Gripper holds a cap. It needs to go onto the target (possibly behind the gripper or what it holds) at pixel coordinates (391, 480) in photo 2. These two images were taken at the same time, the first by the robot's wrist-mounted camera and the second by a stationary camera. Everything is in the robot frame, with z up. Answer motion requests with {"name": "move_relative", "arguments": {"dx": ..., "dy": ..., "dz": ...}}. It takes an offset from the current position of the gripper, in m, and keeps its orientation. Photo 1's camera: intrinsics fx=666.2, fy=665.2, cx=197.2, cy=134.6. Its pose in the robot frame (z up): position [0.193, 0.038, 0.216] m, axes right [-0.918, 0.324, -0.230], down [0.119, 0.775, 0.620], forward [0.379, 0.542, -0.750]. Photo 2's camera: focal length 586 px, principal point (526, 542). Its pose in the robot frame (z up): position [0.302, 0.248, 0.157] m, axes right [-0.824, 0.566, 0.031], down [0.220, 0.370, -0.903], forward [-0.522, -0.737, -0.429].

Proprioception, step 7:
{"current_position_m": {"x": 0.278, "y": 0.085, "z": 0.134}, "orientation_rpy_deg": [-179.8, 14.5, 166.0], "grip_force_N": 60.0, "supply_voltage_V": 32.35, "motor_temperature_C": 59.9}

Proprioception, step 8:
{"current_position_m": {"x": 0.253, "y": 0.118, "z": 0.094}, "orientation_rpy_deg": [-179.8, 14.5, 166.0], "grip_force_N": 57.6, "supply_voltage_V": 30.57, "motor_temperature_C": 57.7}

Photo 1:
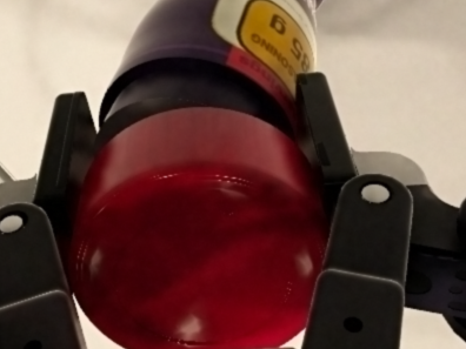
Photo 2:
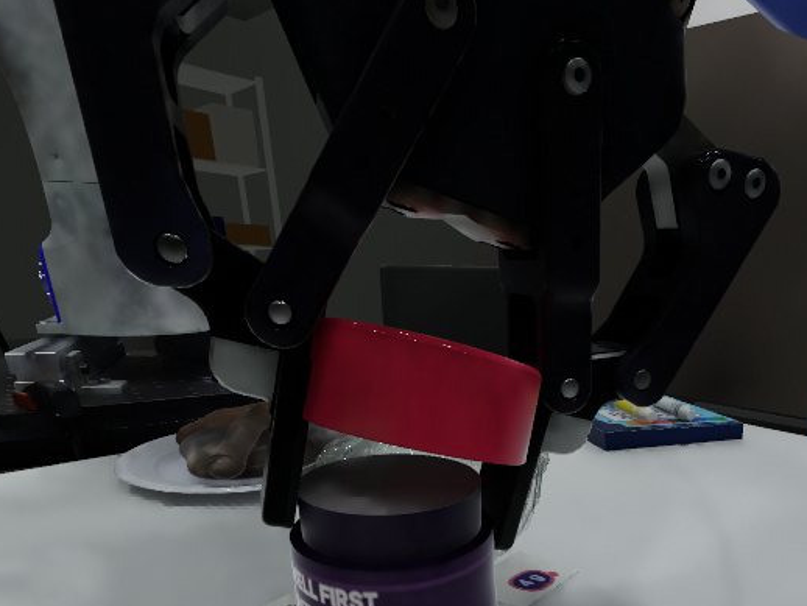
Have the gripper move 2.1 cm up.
{"name": "move_relative", "arguments": {"dx": 0.000, "dy": 0.000, "dz": 0.021}}

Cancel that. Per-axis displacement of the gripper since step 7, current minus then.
{"x": -0.025, "y": 0.033, "z": -0.040}

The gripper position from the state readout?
{"x": 0.253, "y": 0.118, "z": 0.094}

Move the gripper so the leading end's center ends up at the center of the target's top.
{"name": "move_relative", "arguments": {"dx": 0.006, "dy": -0.003, "dz": -0.010}}
